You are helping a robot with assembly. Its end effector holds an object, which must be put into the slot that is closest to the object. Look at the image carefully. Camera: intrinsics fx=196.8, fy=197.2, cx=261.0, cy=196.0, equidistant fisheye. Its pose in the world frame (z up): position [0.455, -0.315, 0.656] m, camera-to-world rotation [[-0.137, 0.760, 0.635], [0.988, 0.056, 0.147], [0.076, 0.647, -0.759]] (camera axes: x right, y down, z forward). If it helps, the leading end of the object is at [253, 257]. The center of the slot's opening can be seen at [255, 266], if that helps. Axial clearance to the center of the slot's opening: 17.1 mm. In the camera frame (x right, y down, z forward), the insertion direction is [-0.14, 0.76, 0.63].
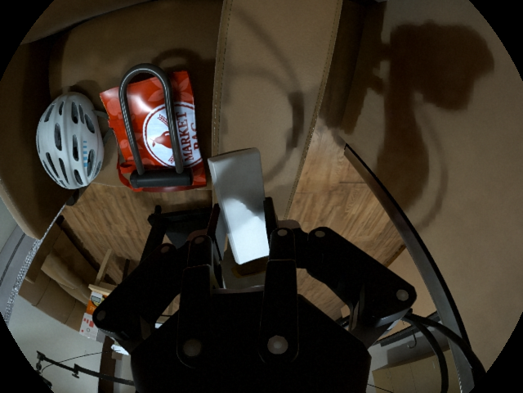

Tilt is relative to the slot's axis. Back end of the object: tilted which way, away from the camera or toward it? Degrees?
Away from the camera, 6°

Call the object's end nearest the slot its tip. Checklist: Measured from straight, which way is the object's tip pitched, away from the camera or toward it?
The tip is pitched 6° toward the camera.

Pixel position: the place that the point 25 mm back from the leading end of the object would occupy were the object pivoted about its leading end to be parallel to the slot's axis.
[257, 239]

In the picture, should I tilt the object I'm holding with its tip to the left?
Yes

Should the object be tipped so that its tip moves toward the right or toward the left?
Its tip should move toward the left.

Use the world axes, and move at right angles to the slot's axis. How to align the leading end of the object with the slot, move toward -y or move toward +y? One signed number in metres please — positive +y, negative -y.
0.003

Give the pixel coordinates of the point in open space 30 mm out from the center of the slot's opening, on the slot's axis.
[259, 248]

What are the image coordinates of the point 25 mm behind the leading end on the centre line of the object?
[249, 236]

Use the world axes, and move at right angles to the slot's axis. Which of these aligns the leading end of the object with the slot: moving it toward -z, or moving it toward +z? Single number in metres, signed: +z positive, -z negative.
-0.001

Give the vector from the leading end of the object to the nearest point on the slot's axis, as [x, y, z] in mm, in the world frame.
[0.0, 3.2, -0.8]

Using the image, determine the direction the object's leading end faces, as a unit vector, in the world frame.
[0.96, 0.23, 0.16]

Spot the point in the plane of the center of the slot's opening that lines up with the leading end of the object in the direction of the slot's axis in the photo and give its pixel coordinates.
[251, 267]

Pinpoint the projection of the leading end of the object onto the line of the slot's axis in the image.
[257, 256]

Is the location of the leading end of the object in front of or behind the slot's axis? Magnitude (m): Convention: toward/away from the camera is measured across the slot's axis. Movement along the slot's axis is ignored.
in front, 0.002 m

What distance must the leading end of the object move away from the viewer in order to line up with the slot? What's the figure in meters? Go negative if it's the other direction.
0.002

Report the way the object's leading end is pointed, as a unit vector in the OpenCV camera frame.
[0.11, 0.85, 0.52]
